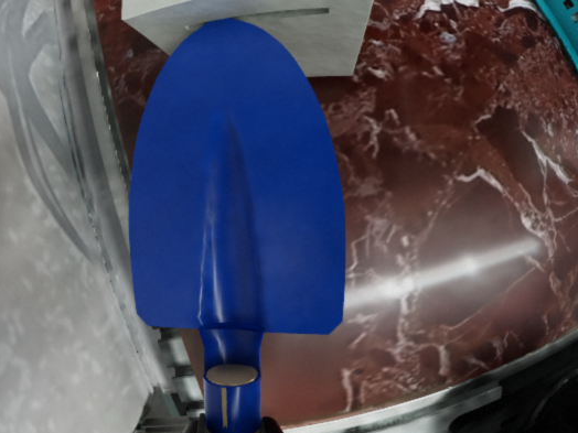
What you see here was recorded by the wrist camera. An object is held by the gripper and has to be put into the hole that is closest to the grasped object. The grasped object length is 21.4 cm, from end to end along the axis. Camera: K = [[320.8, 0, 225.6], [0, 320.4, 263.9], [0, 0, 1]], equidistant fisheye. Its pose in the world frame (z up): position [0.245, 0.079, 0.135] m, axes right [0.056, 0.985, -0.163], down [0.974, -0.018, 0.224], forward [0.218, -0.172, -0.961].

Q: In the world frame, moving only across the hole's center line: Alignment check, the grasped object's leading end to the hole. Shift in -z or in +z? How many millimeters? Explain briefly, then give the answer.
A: Move right ≈ 11.3 mm, along [0.00, 1.00, -0.09]
Move away from the camera ≈ 2.4 mm, along [0.00, -0.09, -1.00]
z: 11.3 × -0.09 + 2.4 × -1.0 = -3.4 mm
=> 3.4 mm -z

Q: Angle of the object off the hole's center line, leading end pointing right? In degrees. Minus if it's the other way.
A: 1

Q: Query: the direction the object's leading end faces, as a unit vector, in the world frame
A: [-1.00, 0.00, -0.10]

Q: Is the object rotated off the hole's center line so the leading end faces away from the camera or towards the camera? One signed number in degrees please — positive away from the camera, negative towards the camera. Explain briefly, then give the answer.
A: If it were straight, the object would be seen about 59° from end-on
It's seen about 53° from end-on
Its tail end leans 59 - 53 = 6° towards the camera, so its leading end points away from the camera
=> 6

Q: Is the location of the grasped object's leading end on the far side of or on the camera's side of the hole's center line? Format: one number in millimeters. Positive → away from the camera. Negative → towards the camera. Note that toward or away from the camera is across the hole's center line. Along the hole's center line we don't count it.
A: -2.4

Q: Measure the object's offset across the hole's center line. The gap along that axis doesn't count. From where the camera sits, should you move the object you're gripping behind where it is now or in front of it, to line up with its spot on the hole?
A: Behind

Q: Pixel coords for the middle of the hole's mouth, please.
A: x=256, y=17

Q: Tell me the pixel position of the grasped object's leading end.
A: x=219, y=20

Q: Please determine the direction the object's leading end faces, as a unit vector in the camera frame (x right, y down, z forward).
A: [-0.04, -0.99, -0.12]

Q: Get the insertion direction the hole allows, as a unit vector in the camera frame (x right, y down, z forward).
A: [-0.06, -0.97, -0.22]

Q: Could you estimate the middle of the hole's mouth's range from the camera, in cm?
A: 11.1 cm

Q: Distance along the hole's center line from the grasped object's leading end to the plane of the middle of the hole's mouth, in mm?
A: 1.6 mm

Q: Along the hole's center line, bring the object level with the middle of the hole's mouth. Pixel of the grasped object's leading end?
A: x=219, y=16

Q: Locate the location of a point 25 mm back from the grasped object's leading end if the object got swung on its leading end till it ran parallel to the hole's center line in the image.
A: x=224, y=90

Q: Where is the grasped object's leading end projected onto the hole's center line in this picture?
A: x=256, y=21

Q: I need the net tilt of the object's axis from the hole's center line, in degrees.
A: 6
